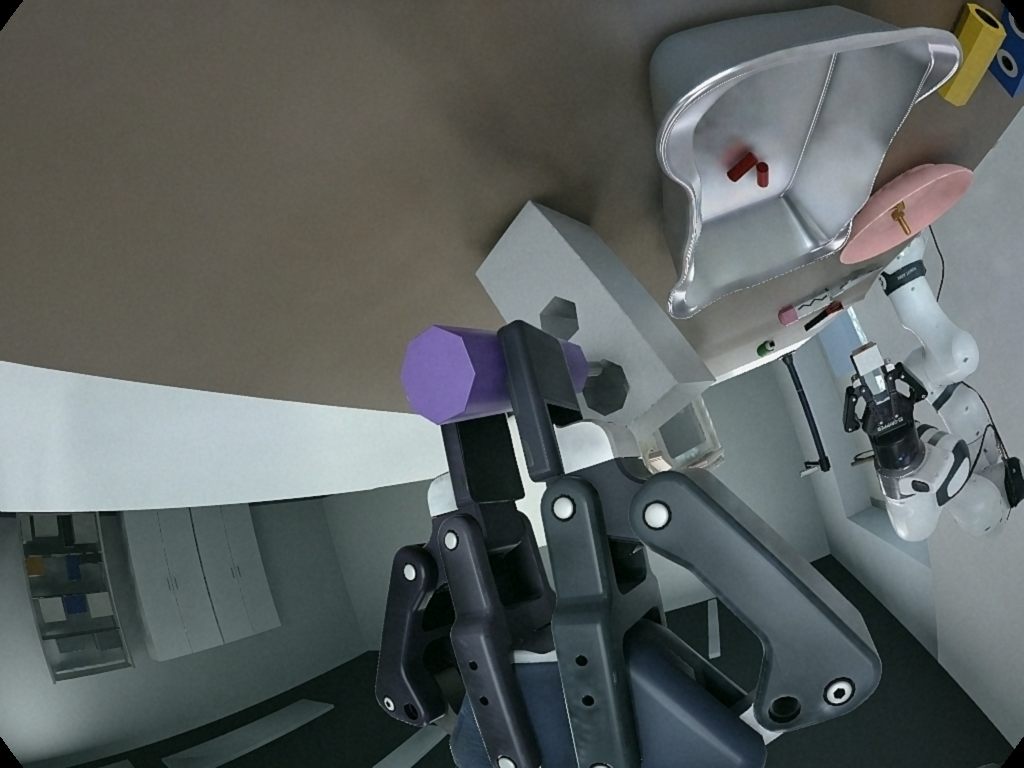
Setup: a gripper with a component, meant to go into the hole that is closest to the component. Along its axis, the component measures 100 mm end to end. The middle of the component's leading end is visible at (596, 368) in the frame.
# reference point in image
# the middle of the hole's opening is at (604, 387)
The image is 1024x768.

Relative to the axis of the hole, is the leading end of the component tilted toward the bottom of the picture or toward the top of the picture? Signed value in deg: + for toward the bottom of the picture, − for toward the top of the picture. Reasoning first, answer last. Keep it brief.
Leading end at (596, 368)
50 mm back along its center line: (541, 370)
If it were straight, that would be at (514, 368)
The difference has a component of 3.2 px toward the bottom of the picture
At about 3.14 px/mm, that's 3.2 / 3.14 = 1.0 mm
Its back end leans asin(1.0 / 50) = 1° that way, so its leading end points toward the top of the picture
=> -1
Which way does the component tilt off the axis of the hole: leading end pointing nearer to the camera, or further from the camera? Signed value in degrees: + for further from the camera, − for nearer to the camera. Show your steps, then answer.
If it were straight, the component would be seen about 32° from end-on
It's seen about 20° from end-on
Its back end leans 32 - 20 = 12° nearer to the camera, so its leading end points further from the camera
=> 12
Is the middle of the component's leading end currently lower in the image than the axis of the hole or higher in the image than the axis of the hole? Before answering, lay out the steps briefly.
Leading end at (596, 368), hole at (604, 387)
Gap along the axis ≈ 3.4 mm
Pushed straight in, it lands at (600, 368)
Its miss has a component of 19.1 px toward the top of the picture
Scale that way ≈ 2.37 px/mm
Offset = 19.1 / 2.37 = 8.1 mm
=> higher
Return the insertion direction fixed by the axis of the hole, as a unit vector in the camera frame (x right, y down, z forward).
[0.68, -0.03, 0.73]
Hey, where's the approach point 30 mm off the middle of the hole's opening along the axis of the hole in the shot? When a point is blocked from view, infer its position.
(562, 390)
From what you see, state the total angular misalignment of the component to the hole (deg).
12
